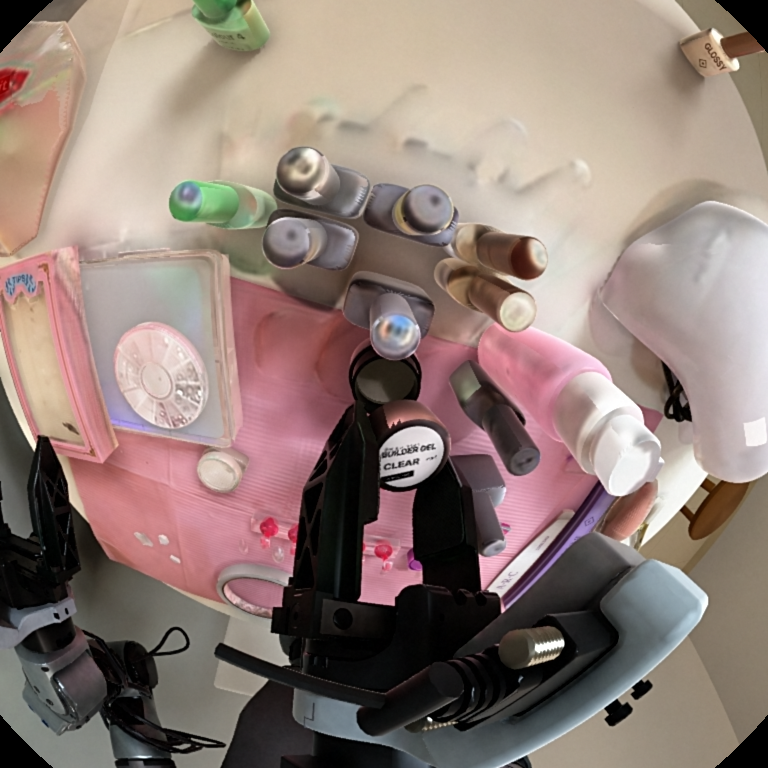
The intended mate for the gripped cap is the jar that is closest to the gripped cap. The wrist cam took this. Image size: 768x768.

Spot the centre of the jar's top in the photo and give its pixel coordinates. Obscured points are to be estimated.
(386, 387)
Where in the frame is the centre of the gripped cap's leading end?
(397, 437)
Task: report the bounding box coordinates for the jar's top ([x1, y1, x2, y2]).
[351, 355, 420, 417]
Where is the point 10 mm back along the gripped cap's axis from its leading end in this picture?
(405, 450)
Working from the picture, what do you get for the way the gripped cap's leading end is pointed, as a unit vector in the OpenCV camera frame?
[-0.30, -0.40, 0.87]
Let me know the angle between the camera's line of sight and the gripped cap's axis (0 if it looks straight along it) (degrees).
38
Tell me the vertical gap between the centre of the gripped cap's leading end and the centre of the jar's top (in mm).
22.8
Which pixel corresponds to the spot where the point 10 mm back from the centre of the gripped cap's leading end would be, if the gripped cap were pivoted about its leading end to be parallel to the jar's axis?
(399, 451)
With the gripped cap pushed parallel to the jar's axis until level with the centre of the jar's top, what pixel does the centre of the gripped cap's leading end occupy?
(394, 411)
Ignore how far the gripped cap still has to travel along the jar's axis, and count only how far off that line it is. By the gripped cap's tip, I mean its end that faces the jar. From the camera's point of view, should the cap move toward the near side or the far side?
Toward the near side.
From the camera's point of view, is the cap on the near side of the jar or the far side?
The far side.
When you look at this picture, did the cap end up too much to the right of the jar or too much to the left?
right
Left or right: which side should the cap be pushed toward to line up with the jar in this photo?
left
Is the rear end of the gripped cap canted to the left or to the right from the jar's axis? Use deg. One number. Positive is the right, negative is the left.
15
